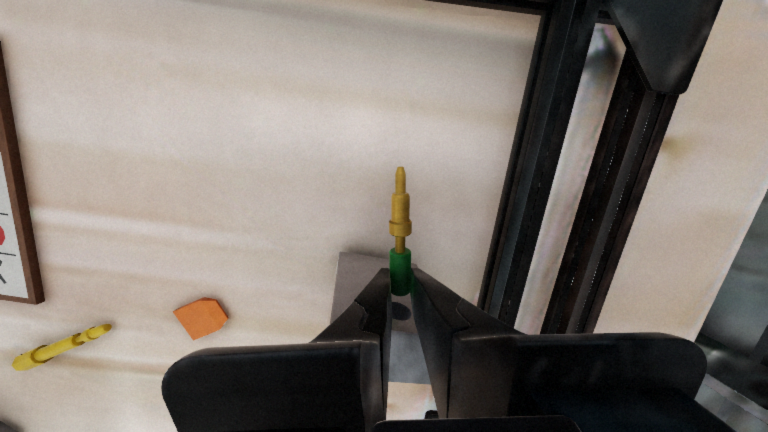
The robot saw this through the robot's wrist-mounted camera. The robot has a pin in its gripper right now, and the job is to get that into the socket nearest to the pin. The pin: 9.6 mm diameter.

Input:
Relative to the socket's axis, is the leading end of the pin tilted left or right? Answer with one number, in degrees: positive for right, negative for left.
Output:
+13
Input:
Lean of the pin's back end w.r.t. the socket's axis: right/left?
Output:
Left
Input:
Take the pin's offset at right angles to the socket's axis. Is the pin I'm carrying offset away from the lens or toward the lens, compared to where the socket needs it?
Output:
It's offset toward the lens.
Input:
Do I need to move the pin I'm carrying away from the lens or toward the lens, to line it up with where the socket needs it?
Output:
I need to move it away from the lens.
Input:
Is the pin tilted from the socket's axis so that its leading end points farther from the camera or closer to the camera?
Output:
Farther
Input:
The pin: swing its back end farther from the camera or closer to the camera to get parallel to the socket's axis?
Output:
Farther
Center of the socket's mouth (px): (397, 310)
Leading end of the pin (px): (400, 290)
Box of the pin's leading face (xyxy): [389, 284, 410, 297]
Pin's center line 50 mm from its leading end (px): (400, 181)
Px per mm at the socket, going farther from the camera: 1.2
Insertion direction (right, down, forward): [-0.23, 0.95, 0.22]
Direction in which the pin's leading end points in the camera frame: [0.02, 0.96, 0.28]
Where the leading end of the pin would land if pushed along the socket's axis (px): (394, 312)
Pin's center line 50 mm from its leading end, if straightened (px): (429, 184)
